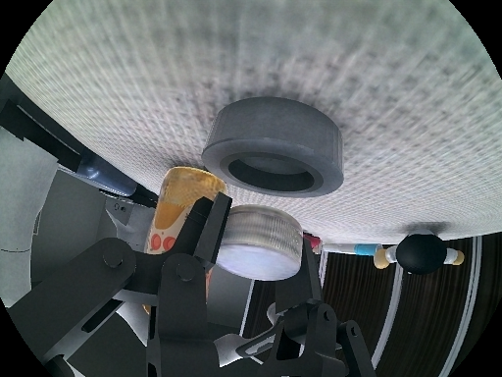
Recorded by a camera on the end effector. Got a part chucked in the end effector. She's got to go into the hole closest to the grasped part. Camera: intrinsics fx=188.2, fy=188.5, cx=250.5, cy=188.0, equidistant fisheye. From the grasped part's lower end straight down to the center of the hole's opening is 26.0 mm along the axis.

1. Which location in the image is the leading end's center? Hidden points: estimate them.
[260, 231]

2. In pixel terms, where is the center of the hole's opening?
[270, 177]

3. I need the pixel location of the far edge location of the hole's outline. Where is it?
[268, 189]

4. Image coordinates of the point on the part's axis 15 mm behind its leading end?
[254, 260]

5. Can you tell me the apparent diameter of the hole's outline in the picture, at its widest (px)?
87 px

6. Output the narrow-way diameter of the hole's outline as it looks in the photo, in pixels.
31 px

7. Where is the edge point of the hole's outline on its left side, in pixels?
[228, 170]

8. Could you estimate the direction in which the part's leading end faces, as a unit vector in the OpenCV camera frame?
[0.19, -0.69, 0.69]

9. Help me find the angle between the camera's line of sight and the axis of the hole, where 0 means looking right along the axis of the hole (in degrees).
70 deg

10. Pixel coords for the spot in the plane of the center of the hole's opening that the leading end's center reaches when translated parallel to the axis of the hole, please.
[269, 180]

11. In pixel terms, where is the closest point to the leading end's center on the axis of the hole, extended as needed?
[260, 231]

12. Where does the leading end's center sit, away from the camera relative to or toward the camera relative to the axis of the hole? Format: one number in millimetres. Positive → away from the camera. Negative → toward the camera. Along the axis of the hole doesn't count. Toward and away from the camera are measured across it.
4.2

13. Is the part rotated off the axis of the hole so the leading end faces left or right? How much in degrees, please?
0 deg

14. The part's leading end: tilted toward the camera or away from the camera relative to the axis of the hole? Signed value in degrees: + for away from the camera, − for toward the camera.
29

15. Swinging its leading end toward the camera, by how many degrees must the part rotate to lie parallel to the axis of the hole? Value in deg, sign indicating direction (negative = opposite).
29
